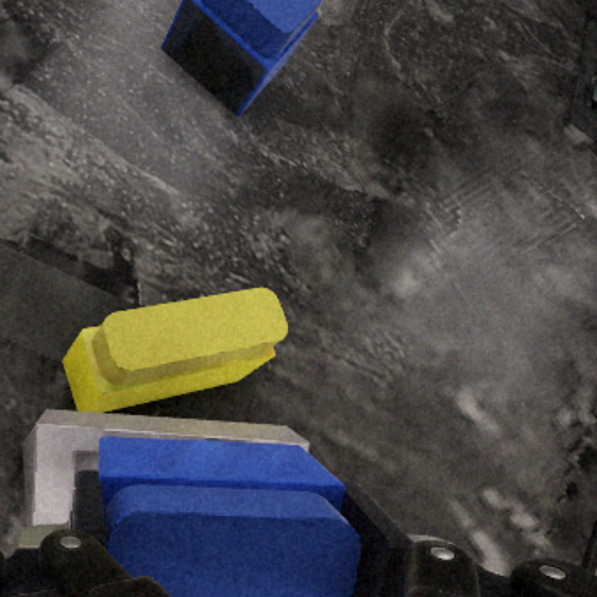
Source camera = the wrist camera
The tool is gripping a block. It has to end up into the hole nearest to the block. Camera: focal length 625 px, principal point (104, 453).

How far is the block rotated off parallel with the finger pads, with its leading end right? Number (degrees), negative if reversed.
0
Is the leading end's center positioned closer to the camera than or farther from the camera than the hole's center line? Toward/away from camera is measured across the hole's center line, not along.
closer
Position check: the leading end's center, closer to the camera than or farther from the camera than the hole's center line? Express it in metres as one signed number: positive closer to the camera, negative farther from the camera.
+0.008
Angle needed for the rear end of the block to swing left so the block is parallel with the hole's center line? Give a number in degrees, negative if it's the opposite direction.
+1
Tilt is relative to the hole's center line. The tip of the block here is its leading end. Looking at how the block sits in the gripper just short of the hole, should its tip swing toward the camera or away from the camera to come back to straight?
Its tip should swing 4° away from the camera.
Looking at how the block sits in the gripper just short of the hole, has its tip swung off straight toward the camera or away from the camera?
Its tip has swung 4° toward the camera.
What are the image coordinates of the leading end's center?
(196, 488)
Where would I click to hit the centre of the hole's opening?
(161, 502)
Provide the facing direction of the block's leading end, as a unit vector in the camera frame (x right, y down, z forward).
[-0.01, -0.28, 0.96]
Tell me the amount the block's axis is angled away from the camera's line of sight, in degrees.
21°
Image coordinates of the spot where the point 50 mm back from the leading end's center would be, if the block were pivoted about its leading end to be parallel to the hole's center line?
(220, 546)
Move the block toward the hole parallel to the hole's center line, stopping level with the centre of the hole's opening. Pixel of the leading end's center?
(189, 471)
